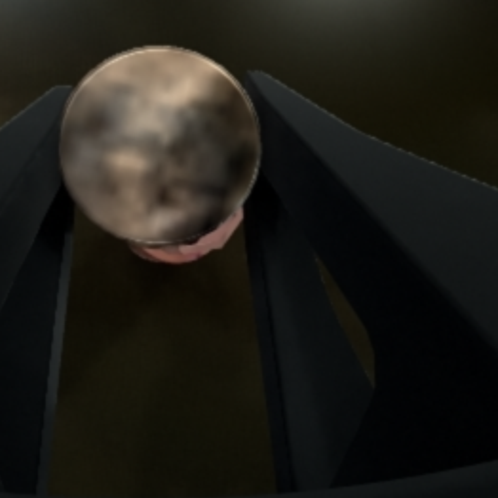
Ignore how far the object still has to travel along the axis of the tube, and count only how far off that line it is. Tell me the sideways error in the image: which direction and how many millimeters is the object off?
Left, 10.1 mm
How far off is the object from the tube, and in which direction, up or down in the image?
3.5 mm up
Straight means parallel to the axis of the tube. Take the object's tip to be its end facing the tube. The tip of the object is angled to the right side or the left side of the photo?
It is angled to the right side.
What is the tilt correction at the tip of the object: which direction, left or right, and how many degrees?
Left, 5°
